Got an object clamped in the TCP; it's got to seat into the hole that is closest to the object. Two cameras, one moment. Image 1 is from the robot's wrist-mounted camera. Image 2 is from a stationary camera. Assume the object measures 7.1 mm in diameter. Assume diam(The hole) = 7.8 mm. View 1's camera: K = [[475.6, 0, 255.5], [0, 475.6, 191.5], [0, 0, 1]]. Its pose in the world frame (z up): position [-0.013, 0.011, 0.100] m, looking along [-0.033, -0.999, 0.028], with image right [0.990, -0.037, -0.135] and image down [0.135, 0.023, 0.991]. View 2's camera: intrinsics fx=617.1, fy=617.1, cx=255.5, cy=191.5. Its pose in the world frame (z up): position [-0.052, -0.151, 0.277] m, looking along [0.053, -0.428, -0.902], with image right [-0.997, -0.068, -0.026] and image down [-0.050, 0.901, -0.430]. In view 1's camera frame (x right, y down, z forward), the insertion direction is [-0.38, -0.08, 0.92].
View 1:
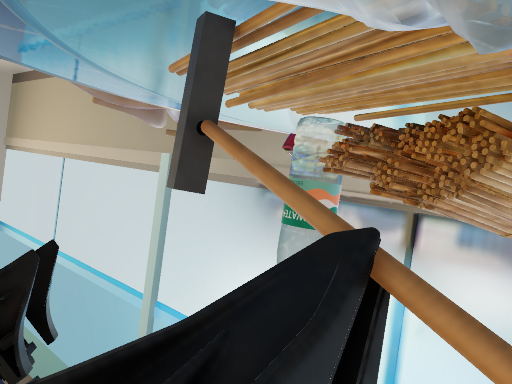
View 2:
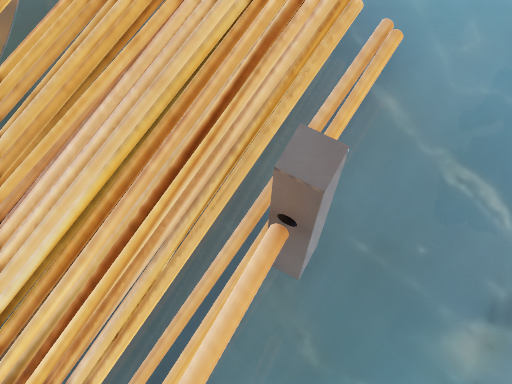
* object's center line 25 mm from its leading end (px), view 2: (247, 286)
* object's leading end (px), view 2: (280, 229)
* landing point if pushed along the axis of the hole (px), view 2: (285, 220)

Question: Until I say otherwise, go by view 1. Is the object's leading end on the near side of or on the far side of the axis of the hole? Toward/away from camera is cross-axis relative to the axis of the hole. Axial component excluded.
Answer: far side

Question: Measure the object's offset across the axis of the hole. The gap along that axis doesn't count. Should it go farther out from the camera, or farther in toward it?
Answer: Farther in toward the camera, 0.8 mm.
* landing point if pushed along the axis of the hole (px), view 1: (205, 127)
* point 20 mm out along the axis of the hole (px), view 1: (215, 126)
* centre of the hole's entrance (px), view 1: (203, 128)
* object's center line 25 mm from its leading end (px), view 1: (218, 135)
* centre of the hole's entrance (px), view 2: (287, 220)
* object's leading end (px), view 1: (207, 126)
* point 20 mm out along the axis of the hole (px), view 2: (259, 268)
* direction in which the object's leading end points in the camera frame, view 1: [-0.31, -0.30, 0.90]

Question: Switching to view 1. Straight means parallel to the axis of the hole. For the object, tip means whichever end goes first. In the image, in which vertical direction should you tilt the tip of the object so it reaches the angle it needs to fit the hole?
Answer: Down

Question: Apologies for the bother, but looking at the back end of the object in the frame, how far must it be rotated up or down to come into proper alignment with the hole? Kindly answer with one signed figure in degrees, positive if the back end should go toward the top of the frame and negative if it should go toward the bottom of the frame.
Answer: +12°

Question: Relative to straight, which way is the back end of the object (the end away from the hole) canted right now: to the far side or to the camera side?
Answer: Camera side

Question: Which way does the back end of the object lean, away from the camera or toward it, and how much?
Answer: Toward the camera, 6 degrees.
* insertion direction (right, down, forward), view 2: [0.48, -0.80, 0.37]
